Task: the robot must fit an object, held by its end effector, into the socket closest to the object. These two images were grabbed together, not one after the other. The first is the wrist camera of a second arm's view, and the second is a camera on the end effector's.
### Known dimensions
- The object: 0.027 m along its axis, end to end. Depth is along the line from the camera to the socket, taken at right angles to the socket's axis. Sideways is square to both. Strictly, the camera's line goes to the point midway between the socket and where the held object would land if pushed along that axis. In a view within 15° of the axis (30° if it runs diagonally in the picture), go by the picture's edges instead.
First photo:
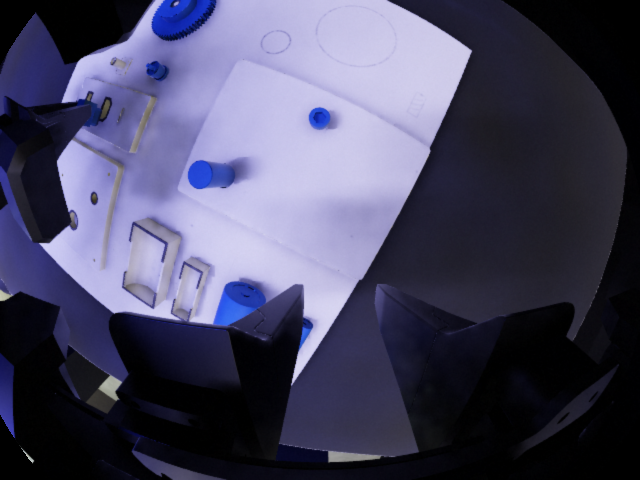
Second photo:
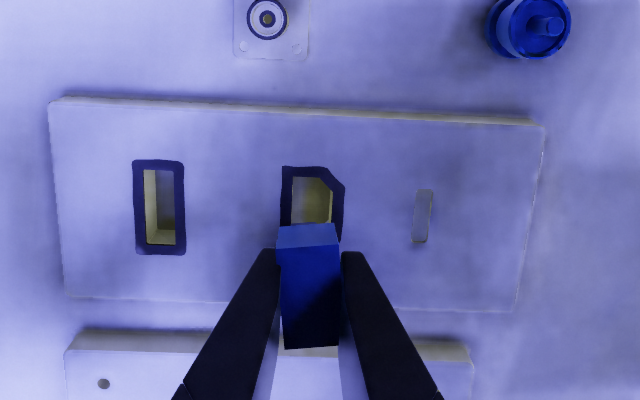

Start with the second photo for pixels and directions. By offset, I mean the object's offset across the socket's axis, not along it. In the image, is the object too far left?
Yes

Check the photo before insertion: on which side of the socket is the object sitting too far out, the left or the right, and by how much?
The left, 1 mm

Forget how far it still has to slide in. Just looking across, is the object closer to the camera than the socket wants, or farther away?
farther away

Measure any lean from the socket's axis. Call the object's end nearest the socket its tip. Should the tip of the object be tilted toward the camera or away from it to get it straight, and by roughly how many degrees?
Toward the camera, 5°

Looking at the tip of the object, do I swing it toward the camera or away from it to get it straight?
Toward
